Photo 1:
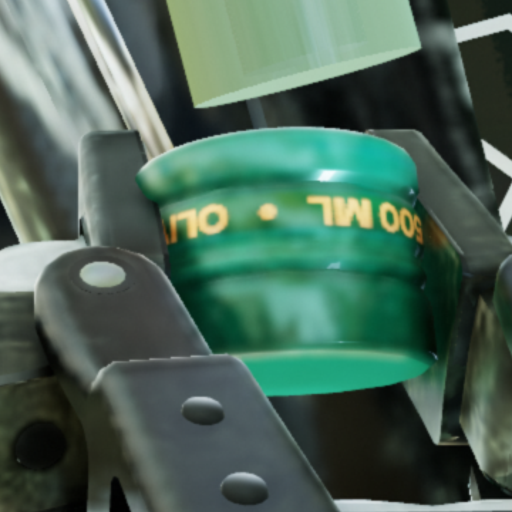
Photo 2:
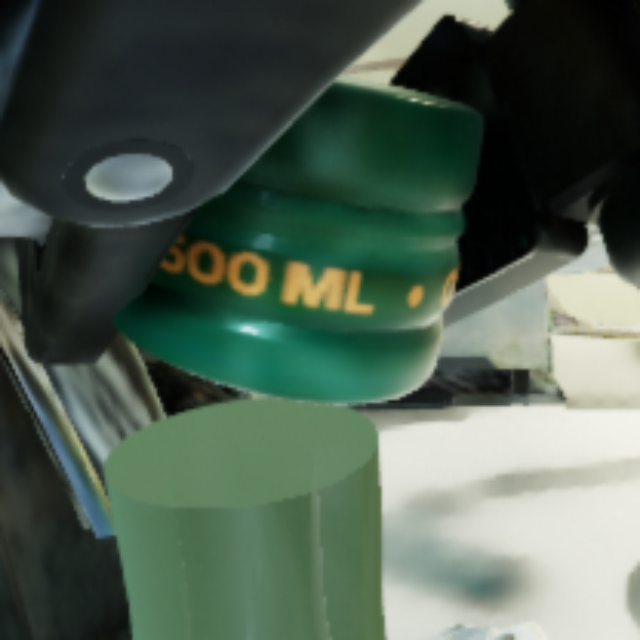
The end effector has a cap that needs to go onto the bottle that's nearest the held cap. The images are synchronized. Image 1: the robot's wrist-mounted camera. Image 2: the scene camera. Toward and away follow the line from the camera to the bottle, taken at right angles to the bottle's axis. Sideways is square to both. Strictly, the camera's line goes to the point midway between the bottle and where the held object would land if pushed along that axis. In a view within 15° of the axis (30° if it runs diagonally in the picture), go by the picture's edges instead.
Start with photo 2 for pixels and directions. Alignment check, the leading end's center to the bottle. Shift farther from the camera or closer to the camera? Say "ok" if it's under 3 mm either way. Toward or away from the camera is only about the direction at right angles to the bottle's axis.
closer
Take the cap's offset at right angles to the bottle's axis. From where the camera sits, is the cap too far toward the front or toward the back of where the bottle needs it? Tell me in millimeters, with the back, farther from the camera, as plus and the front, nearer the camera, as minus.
+4.9 mm
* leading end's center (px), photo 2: [268, 327]
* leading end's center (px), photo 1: [270, 169]
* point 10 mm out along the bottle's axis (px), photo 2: [222, 334]
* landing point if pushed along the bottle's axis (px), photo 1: [250, 93]
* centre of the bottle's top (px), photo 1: [305, 78]
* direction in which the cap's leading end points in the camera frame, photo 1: [-0.01, -0.94, 0.33]
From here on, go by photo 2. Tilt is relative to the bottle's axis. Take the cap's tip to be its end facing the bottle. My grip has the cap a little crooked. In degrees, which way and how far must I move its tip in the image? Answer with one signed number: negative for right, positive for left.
-17.9°
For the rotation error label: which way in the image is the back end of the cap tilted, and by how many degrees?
Right, 17.9°
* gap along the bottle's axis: 8.9 mm
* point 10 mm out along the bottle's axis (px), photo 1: [329, 165]
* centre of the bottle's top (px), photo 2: [239, 444]
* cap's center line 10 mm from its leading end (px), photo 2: [283, 221]
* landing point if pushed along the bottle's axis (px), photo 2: [281, 420]
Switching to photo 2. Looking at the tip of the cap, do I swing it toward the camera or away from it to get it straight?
Toward
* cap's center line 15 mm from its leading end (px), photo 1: [281, 300]
